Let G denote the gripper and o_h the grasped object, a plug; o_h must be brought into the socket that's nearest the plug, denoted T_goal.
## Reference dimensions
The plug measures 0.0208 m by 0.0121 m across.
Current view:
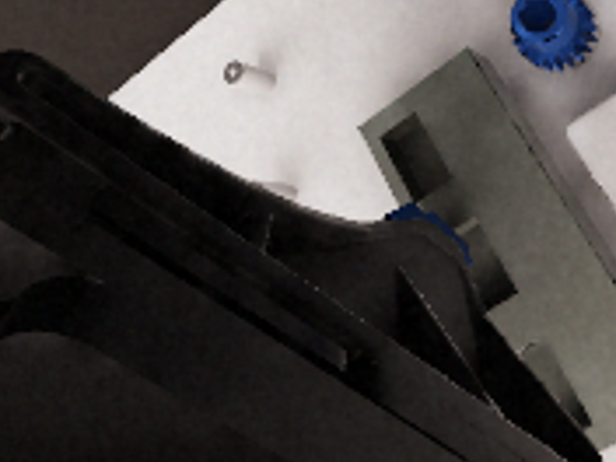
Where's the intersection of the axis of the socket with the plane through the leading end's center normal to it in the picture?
(467, 267)
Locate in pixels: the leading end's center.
(441, 238)
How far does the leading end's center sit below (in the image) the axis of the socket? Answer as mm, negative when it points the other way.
-7.4
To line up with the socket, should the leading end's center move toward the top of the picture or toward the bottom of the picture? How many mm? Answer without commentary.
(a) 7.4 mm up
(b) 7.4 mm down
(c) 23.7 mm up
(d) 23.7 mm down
b
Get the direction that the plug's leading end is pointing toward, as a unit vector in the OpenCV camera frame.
[0.39, -0.03, 0.92]
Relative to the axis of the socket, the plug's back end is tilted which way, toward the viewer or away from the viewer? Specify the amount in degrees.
Unclear from this view: somewhere between 14.0 degrees toward and 15.0 degrees away. I'd look again from closer, or from another side.
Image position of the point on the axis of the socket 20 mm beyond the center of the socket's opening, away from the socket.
(445, 269)
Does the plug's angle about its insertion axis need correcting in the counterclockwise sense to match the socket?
No.
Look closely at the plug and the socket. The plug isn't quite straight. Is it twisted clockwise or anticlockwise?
anticlockwise
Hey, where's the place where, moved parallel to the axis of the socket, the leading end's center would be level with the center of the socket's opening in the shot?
(449, 238)
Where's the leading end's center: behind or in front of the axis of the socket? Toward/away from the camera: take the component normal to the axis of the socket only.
Behind
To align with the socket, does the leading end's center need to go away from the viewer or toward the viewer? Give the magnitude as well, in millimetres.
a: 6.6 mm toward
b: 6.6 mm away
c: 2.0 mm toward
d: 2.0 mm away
a
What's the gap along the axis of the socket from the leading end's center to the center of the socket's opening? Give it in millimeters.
Hard to tell at this size: roughly 0 to 13 mm. A closer look would help.
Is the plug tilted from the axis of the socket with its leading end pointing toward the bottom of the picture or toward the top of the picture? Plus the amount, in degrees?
Hard to tell from this view: probably between 22.0 degrees up and 7.0 degrees down. I'd look again from closer, or from another side.
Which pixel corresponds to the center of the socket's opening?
(475, 266)
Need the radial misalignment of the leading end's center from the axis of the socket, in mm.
10.0 mm
